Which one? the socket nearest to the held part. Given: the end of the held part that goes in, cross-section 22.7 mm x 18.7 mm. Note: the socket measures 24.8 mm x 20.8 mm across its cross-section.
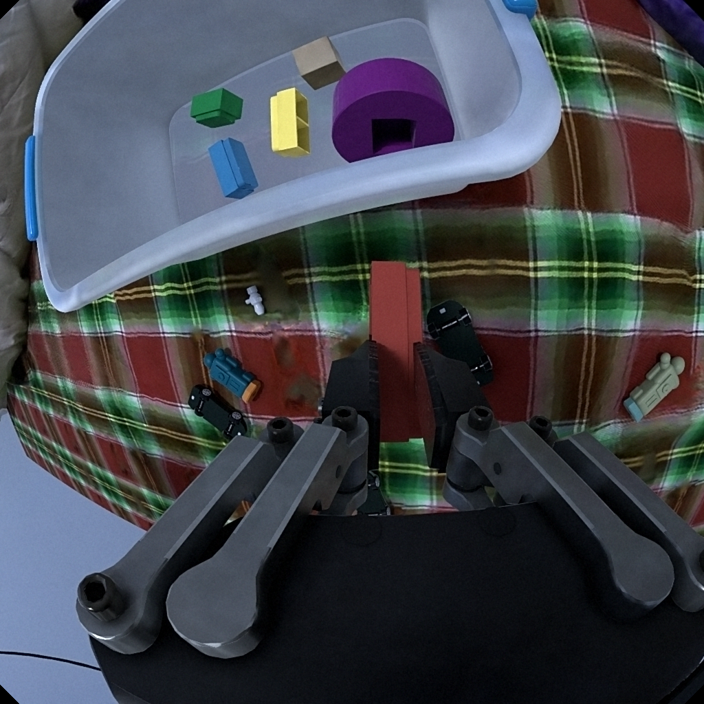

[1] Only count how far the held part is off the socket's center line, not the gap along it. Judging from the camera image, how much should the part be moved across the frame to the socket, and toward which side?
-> 6.3 mm toward the right
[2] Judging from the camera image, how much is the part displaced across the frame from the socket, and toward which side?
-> 6.3 mm toward the left
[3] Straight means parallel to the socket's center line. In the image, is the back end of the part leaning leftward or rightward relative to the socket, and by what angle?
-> Leftward, 2°
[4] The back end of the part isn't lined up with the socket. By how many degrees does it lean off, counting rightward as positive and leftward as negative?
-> -2°
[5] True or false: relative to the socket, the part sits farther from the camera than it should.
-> True
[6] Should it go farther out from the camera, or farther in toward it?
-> Farther in toward the camera, 9.1 mm.
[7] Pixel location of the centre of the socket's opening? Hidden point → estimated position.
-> (393, 136)
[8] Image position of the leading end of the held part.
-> (392, 273)
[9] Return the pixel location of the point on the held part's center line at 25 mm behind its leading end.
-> (394, 332)
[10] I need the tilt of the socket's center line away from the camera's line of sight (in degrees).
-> 43
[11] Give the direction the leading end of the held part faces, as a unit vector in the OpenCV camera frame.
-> [0.02, -0.98, 0.19]
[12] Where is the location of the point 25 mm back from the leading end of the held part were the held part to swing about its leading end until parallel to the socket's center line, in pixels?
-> (396, 332)
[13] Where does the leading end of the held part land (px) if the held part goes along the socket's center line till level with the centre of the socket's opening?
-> (382, 150)
